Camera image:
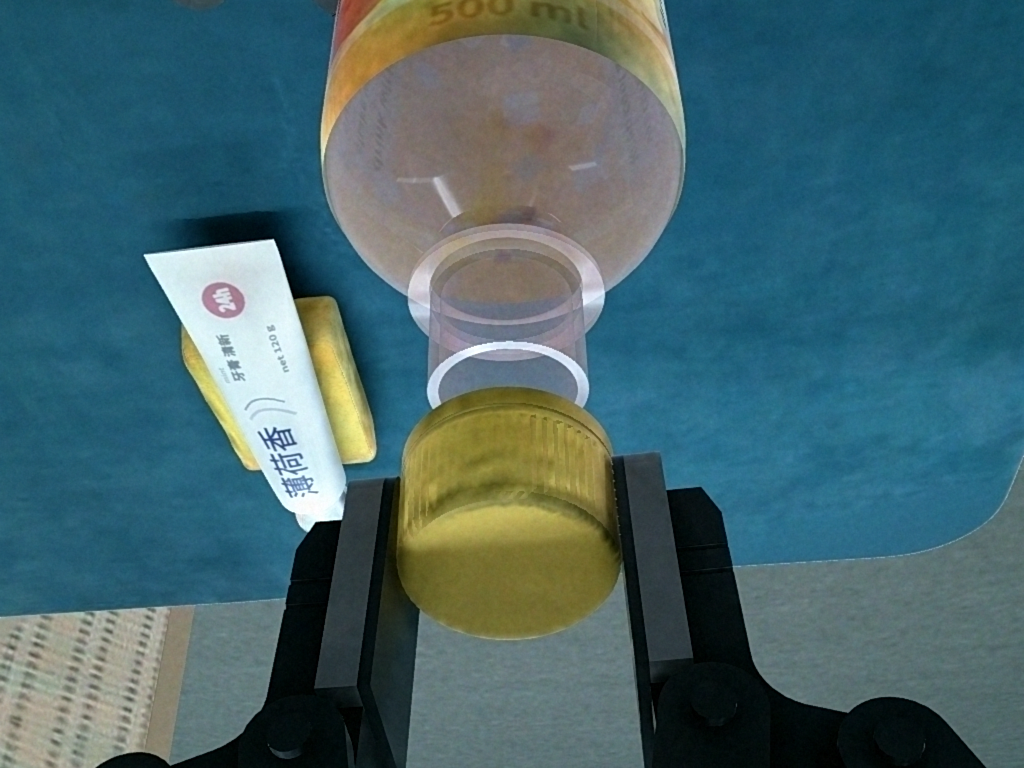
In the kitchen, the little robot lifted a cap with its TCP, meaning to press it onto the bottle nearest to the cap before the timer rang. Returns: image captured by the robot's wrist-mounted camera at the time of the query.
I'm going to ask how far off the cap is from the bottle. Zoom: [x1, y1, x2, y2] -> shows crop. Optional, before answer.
[290, 270, 730, 710]
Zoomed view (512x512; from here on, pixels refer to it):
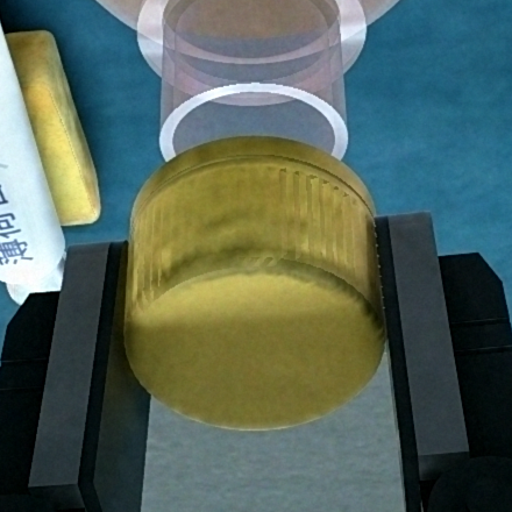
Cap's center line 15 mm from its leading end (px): [254, 319]
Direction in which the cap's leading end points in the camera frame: [-0.01, -0.64, 0.76]

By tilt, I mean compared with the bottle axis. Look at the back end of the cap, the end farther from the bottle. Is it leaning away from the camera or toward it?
Toward it

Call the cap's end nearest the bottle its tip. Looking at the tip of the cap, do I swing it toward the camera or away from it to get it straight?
Toward
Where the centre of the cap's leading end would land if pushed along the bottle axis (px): [253, 122]

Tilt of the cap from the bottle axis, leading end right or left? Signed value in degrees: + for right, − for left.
0

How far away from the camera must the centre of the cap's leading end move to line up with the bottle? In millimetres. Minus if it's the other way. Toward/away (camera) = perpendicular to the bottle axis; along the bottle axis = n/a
4.5

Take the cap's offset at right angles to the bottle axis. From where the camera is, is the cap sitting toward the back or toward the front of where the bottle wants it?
front
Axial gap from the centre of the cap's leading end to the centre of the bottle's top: 16.7 mm
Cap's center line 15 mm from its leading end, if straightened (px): [254, 336]
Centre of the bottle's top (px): [253, 143]
